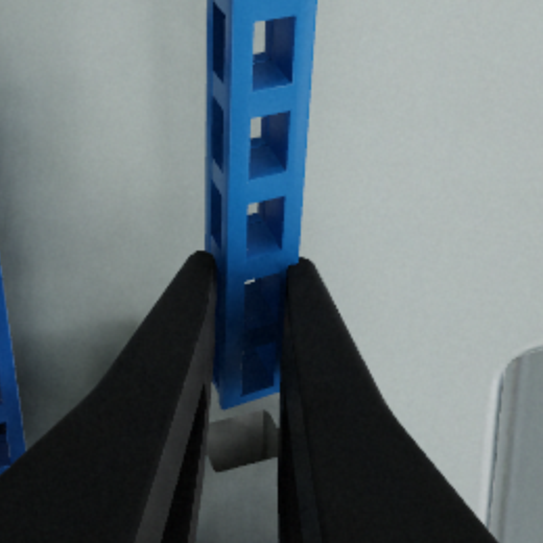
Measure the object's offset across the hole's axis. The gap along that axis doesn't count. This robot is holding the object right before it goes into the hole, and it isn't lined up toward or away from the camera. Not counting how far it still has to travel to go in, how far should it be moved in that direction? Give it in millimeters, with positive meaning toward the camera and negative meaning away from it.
-3.0 mm
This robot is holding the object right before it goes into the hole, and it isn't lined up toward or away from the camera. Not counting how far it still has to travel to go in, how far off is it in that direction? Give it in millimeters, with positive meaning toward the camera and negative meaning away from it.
+3.0 mm
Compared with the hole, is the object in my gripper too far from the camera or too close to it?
It's too close to the camera.
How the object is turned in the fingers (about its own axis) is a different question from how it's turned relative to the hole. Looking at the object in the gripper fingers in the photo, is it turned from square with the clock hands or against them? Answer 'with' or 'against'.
against
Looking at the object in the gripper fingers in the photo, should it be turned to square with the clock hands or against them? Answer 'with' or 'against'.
with
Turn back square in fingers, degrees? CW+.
+25°
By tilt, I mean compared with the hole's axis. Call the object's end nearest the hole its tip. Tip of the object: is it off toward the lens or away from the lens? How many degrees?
Away from the lens, 13°
